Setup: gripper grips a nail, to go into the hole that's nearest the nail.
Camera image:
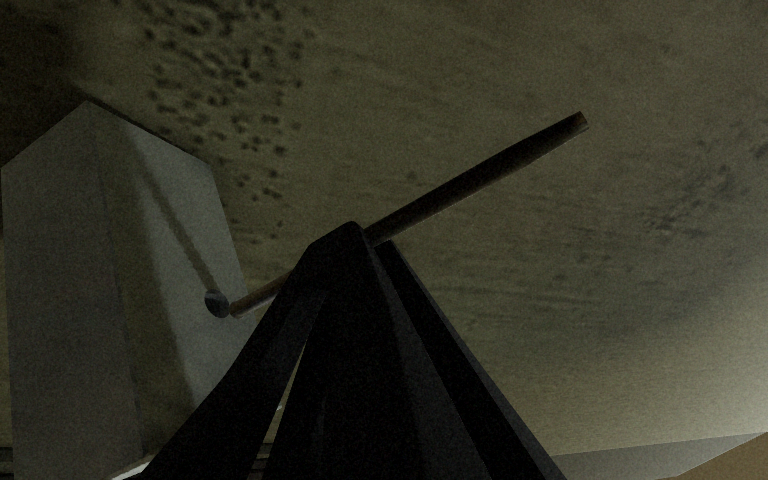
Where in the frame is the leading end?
(235, 311)
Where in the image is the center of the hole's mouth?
(217, 303)
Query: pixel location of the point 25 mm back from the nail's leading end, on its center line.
(296, 277)
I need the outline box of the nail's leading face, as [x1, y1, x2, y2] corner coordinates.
[226, 302, 243, 320]
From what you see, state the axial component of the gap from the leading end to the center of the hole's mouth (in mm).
3.1 mm
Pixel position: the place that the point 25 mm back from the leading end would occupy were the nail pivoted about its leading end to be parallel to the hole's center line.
(307, 270)
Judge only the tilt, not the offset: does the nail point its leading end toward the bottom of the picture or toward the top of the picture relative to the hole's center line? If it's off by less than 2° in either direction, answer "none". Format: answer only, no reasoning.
none
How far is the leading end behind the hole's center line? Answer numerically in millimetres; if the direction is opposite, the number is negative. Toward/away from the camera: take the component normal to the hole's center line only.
0.6
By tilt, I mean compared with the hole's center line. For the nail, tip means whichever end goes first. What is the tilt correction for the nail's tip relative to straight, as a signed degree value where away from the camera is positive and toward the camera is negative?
-14°
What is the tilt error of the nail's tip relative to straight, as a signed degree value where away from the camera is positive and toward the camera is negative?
+14°
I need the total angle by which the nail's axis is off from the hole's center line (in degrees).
14°
